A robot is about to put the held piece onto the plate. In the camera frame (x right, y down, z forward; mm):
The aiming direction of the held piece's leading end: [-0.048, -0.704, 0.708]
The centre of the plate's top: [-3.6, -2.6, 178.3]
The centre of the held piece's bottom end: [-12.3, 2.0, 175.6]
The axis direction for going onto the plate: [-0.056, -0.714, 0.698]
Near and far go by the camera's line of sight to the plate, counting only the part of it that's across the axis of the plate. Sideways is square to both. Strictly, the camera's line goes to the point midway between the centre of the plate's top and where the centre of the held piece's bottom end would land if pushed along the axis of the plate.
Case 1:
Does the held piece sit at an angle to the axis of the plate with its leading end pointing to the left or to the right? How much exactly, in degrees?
0°

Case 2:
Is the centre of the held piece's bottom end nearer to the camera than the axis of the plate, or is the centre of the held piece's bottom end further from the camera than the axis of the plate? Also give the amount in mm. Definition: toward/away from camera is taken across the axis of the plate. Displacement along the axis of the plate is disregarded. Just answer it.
Further, 1.4 mm

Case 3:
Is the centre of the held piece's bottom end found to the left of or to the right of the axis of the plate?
Left

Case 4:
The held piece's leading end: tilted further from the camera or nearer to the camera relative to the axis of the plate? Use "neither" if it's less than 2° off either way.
neither
